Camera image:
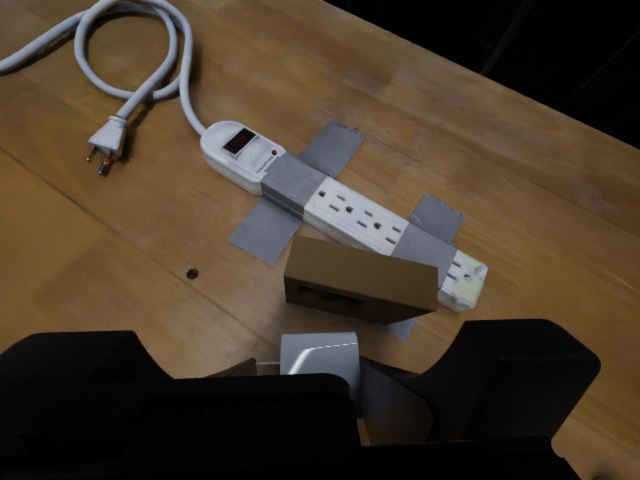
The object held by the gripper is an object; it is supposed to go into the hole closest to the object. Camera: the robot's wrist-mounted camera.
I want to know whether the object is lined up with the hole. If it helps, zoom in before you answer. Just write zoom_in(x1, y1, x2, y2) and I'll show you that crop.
zoom_in(280, 240, 430, 390)
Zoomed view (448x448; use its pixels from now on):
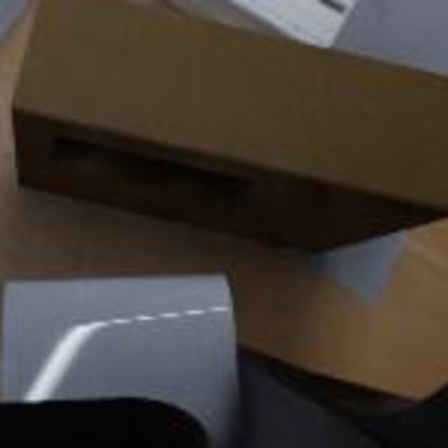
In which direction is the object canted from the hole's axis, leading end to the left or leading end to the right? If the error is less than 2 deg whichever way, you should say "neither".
Left
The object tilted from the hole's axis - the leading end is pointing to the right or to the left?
Left
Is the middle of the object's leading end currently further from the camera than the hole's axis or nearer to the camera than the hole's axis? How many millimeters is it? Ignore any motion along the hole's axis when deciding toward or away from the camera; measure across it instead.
Can't tell exactly from this view: probably between 11 mm nearer and 2 mm further. A closer look or another angle would help.
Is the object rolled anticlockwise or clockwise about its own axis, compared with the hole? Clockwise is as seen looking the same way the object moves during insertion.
Anticlockwise
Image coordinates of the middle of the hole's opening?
[147, 171]
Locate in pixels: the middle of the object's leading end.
[114, 279]
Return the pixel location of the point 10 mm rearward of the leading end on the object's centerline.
[115, 334]
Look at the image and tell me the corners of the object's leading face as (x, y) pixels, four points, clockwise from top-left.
[4, 279], [226, 272], [210, 279], [12, 286]
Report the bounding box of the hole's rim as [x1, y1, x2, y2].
[51, 134, 258, 203]
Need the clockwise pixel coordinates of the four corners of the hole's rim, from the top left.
[54, 134], [258, 182], [226, 203], [51, 162]
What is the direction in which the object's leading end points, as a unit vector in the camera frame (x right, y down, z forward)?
[-0.04, -0.92, 0.40]
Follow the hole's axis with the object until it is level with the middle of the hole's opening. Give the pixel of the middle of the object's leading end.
[137, 163]
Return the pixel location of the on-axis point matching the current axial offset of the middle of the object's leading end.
[125, 284]
